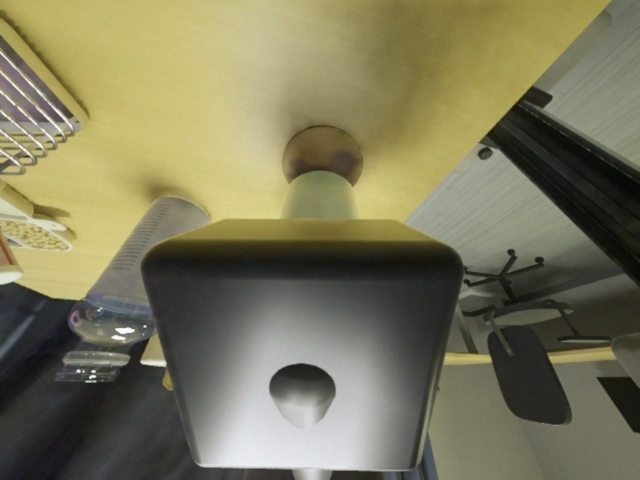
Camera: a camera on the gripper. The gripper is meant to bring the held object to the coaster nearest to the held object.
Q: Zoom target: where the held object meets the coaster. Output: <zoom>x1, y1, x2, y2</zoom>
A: <zoom>230, 70, 420, 260</zoom>
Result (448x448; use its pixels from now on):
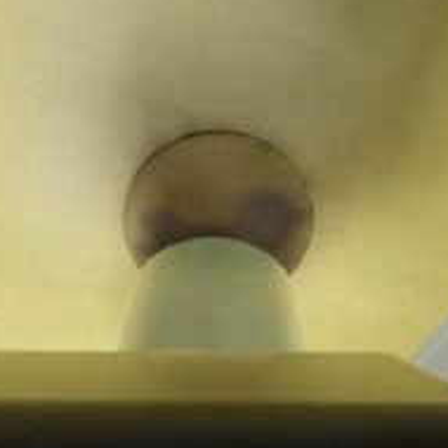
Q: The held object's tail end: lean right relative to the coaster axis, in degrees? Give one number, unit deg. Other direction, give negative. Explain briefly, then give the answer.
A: Leading end at [212, 312]
20 mm back along its center line: [212, 340]
If it were straight, that would be at [212, 343]
The difference has a component of 0.0 px left
At about 2.22 px/mm, that's 0.0 / 2.22 = 0.0 mm
Its tail end leans asin(0.0 / 20) = 0° that way
So: 0
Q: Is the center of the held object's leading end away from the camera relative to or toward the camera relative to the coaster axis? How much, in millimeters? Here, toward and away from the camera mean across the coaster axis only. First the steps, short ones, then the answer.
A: Leading end at [212, 312], coaster at [217, 235]
Gap along the axis ≈ 26.5 mm
Pushed straight on, it lands at [213, 276]
Its miss has a component of 41.4 px away from the camera
Scale that way ≈ 1.73 px/mm
Offset = 41.4 / 1.73 = 23.9 mm
So: away, 23.9 mm
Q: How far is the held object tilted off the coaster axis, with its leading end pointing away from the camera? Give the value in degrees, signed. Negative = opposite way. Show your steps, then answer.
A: Leading end at [212, 312]
20 mm back along its center line: [212, 340]
If it were straight, that would be at [212, 343]
The difference has a component of 2.4 px toward the camera
At about 1.55 px/mm, that's 2.4 / 1.55 = 1.5 mm
Its tail end leans asin(1.5 / 20) = 4° that way, so its leading end points away from the camera
So: +4
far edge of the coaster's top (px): [216, 307]
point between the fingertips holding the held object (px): [210, 432]
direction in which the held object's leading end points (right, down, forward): [0.01, -0.76, 0.65]
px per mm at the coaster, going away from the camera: 1.9
